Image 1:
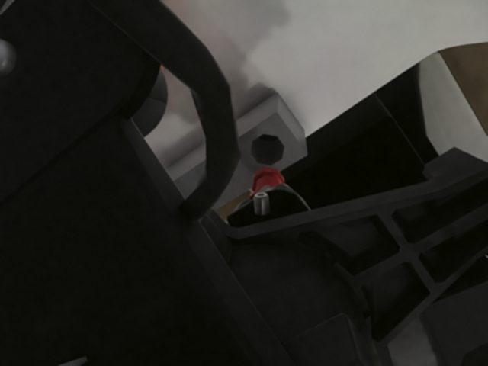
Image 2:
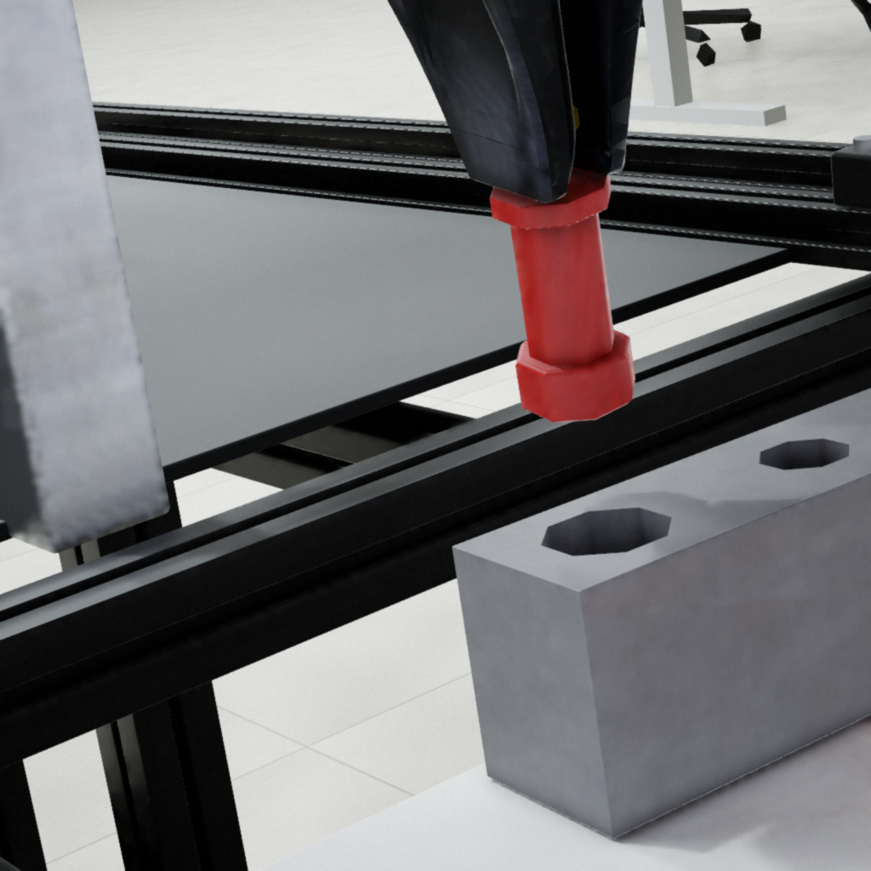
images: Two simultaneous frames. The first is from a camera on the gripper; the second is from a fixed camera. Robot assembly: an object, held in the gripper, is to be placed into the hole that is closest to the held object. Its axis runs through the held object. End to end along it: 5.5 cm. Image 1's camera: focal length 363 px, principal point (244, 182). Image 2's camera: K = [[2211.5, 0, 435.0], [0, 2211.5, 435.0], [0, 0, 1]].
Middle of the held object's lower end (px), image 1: (268, 181)
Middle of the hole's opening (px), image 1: (267, 150)
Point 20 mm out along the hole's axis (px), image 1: (266, 163)
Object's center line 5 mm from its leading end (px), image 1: (268, 184)
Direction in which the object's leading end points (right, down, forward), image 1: [0.09, -0.33, 0.94]
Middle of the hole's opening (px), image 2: (606, 531)
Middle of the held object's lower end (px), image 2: (579, 398)
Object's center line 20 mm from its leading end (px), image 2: (564, 293)
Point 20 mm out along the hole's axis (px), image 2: (591, 419)
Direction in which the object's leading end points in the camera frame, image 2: [0.15, 0.88, 0.46]
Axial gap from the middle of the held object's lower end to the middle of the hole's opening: 0.0204 m
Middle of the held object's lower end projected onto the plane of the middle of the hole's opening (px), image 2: (594, 508)
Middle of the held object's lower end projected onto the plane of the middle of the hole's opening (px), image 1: (269, 166)

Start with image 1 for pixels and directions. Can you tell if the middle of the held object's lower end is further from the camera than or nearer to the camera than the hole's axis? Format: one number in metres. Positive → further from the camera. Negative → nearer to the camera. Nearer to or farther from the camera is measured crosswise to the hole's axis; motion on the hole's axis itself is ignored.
0.0121

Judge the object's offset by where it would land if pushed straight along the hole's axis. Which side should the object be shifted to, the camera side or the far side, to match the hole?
The camera side, 12.1 mm.

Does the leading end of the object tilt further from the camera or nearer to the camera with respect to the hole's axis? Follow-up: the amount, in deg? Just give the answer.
Further, 11°

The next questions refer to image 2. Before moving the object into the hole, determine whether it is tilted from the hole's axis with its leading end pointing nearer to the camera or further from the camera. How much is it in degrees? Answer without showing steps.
Further, 11°

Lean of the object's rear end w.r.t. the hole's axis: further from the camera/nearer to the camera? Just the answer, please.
Nearer
